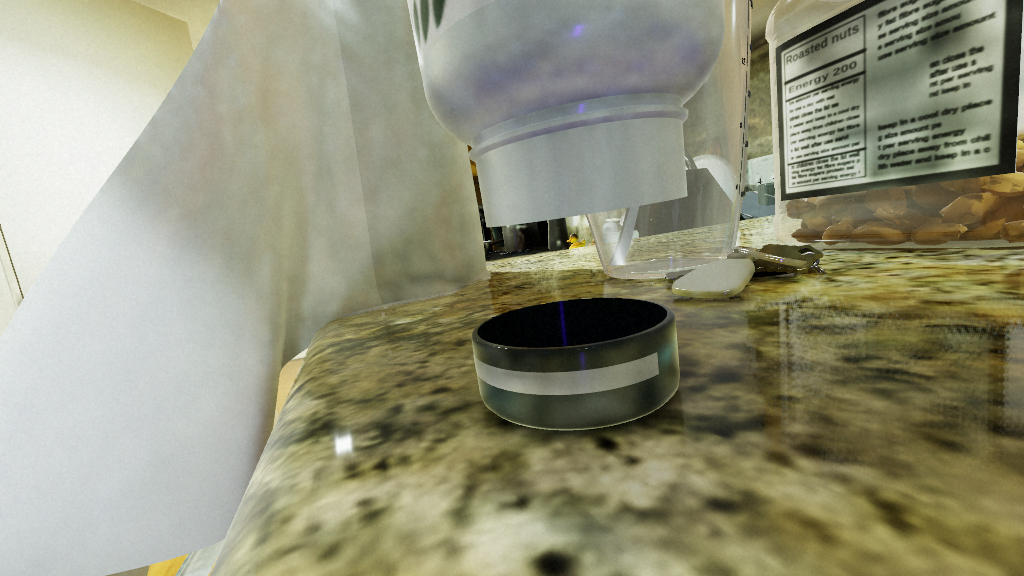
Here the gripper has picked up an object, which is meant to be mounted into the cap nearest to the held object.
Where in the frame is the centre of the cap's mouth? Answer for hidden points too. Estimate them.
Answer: (568, 318)

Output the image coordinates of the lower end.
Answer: (581, 211)

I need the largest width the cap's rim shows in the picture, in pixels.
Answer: 190

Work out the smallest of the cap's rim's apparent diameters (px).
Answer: 46

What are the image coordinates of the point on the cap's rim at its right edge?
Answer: (665, 308)

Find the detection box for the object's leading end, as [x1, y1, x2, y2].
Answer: [486, 195, 687, 227]

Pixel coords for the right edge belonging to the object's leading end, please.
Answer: (683, 195)

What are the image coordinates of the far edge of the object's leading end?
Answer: (579, 209)

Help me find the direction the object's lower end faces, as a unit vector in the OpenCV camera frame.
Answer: [0.16, 0.97, 0.19]

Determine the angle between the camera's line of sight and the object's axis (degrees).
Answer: 88

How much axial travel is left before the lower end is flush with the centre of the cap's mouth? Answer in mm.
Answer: 20.6 mm

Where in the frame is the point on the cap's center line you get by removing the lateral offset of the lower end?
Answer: (556, 215)

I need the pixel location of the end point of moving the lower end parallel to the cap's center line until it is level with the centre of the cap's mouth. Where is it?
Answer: (593, 316)

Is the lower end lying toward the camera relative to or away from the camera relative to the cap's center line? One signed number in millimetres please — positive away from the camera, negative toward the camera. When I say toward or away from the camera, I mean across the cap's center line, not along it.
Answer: -0.8

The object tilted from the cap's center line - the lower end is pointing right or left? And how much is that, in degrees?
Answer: 1° right

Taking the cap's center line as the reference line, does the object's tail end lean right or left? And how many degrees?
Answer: 1° left

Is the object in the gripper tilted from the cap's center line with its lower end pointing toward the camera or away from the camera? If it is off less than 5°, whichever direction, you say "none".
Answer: none
